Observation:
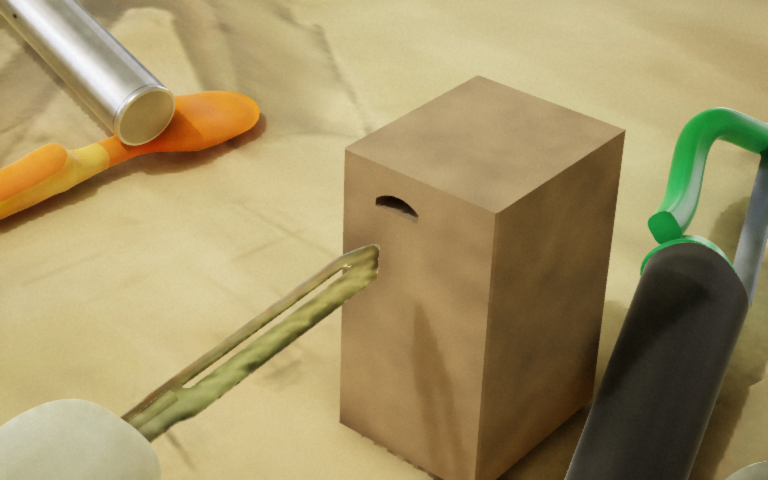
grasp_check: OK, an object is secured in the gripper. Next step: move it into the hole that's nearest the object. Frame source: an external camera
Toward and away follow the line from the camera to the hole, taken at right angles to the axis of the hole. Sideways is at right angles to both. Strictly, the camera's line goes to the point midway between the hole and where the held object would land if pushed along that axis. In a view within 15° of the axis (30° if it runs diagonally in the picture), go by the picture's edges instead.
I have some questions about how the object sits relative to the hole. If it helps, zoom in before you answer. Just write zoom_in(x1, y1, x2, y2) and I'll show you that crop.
zoom_in(290, 130, 490, 330)
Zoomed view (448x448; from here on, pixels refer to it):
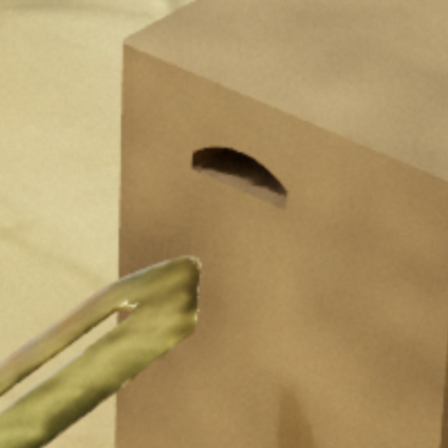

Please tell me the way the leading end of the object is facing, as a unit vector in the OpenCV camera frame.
[0.59, -0.47, 0.65]

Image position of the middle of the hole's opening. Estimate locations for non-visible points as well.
(239, 170)

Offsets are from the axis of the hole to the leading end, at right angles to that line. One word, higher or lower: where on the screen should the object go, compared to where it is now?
higher

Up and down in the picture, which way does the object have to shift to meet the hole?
Up

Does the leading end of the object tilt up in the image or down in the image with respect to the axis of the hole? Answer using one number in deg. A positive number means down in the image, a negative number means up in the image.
-5

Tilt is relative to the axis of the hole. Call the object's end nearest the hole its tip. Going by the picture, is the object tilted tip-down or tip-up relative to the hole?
tip-up

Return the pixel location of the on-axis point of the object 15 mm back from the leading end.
(87, 345)

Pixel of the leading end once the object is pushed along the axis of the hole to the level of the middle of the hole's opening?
(256, 221)

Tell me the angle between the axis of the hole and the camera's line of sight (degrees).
47°
